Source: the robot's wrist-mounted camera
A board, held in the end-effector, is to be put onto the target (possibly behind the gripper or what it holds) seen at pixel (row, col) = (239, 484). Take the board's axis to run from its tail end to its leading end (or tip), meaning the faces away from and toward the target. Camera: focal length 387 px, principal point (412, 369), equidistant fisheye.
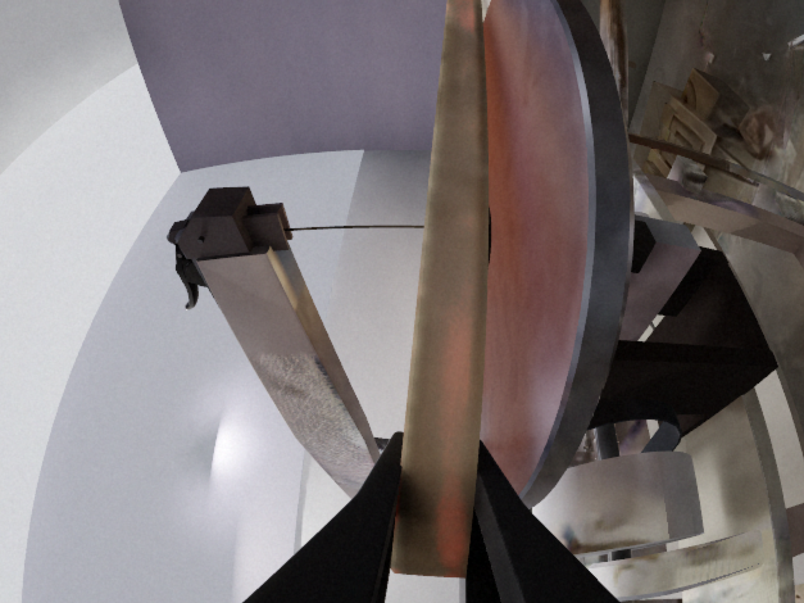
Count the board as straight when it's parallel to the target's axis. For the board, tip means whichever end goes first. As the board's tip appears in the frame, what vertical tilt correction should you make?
Tip tilted up
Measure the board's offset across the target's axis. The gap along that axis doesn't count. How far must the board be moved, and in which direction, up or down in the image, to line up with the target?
1.5 mm up
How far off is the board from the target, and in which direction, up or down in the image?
1.5 mm down
